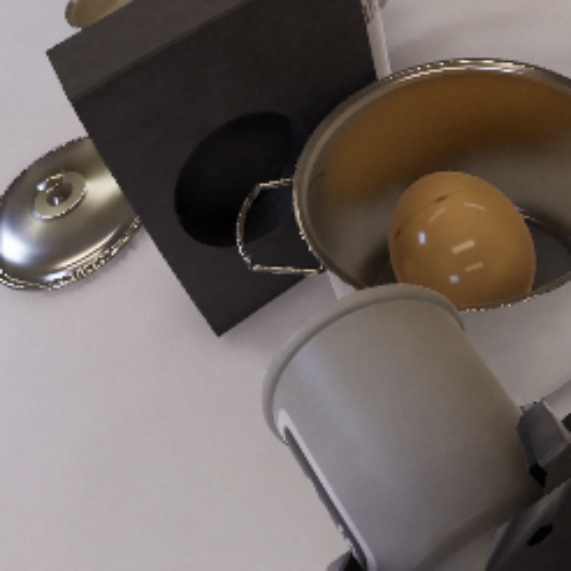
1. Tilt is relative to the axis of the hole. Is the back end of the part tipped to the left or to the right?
left
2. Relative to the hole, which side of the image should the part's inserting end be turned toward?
Left
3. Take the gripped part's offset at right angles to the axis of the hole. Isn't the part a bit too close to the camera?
Yes
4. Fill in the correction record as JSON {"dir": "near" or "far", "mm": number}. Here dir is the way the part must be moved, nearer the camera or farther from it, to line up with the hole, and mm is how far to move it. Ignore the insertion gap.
{"dir": "far", "mm": 20.4}
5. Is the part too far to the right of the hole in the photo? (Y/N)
N
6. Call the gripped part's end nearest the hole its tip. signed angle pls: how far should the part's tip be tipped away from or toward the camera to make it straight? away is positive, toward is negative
-10.1°
